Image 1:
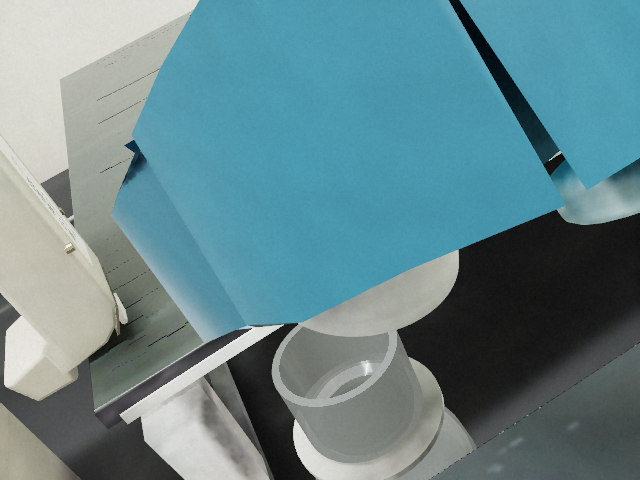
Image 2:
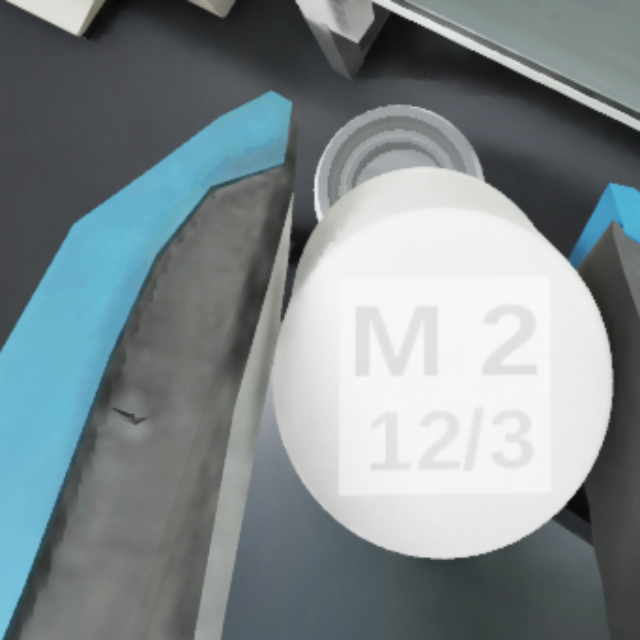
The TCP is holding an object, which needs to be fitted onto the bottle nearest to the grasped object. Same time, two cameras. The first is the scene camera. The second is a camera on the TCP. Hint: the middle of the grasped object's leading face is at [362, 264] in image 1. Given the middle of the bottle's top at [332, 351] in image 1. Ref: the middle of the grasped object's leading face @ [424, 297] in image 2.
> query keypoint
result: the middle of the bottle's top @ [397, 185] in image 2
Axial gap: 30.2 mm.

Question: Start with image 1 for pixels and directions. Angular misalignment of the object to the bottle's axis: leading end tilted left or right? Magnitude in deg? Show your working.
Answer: Leading end at [362, 264]
10 mm back along its center line: [356, 229]
If it were straight, that would be at [346, 228]
The difference has a component of 8.4 px right
At about 4.77 px/mm, that's 8.4 / 4.77 = 1.8 mm
Its top leans asin(1.8 / 10) = 10° that way, so its leading end points left
Answer: left, 10 deg
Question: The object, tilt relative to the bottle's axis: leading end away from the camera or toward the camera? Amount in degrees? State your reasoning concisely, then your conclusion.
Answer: Leading end at [362, 264]
10 mm back along its center line: [356, 229]
If it were straight, that would be at [346, 228]
The difference has a component of 3.4 px toward the camera
At about 2.6 px/mm, that's 3.4 / 2.6 = 1.3 mm
Its top leans asin(1.3 / 10) = 7° that way, so its leading end points away from the camera
Answer: away, 7 deg
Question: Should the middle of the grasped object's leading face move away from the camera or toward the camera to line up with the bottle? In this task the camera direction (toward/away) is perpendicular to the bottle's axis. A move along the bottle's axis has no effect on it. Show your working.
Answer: Leading end at [362, 264], bottle at [332, 351]
Gap along the axis ≈ 30.2 mm
Pushed straight on, it lands at [401, 354]
Its miss has a component of 33.4 px toward the camera
Scale that way ≈ 2.78 px/mm
Offset = 33.4 / 2.78 = 12.0 mm
Answer: away
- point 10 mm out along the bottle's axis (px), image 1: [319, 325]
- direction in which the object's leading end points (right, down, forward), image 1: [0.16, 0.76, 0.63]
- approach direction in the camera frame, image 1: [0.36, 0.76, 0.54]
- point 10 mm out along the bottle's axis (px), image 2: [396, 183]
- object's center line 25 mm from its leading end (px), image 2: [443, 375]
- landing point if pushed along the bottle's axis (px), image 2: [420, 277]
